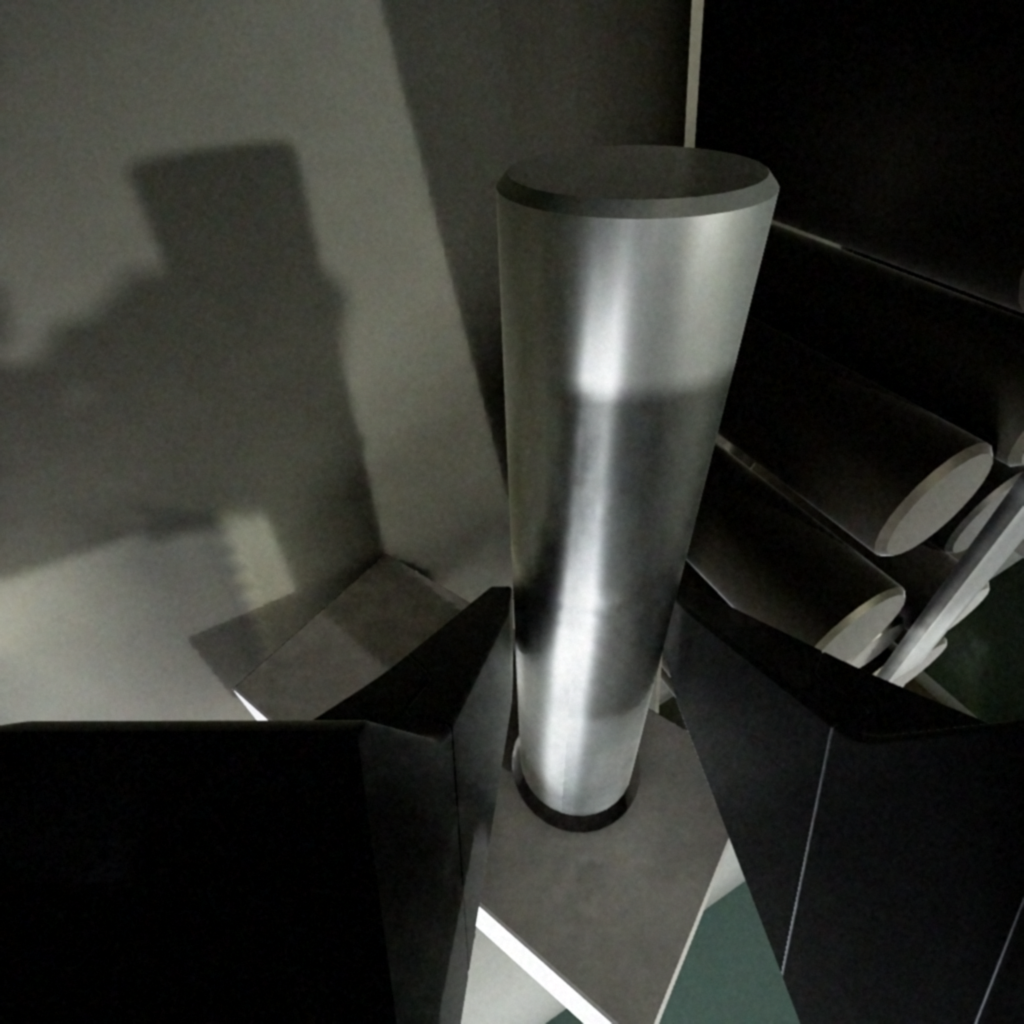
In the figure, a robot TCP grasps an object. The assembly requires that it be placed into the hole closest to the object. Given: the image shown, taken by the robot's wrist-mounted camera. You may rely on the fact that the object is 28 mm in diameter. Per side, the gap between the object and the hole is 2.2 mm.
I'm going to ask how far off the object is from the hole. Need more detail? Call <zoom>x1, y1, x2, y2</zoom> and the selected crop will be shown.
<zoom>280, 390, 790, 900</zoom>
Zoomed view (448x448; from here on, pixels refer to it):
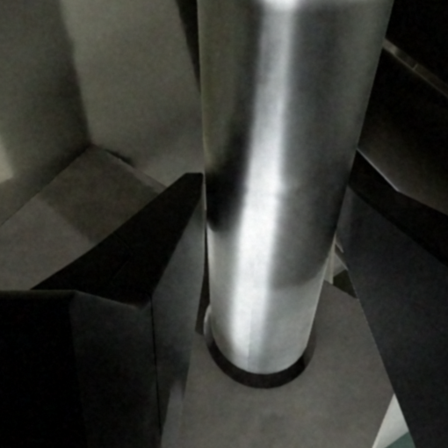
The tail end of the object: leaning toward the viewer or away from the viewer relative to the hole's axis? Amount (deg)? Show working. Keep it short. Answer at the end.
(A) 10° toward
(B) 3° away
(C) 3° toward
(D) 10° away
If it were straight, the object would be seen about 22° from end-on
It's seen about 25° from end-on
Its tail end leans 25 - 22 = 3° away from the viewer, so its leading end points toward the viewer
Answer: B
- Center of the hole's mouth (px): (259, 326)
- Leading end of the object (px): (259, 323)
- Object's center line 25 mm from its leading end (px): (264, 279)
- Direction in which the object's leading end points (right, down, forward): [0.03, 0.75, 0.66]
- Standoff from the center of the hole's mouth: 1.5 mm
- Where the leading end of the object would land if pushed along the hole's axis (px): (259, 325)
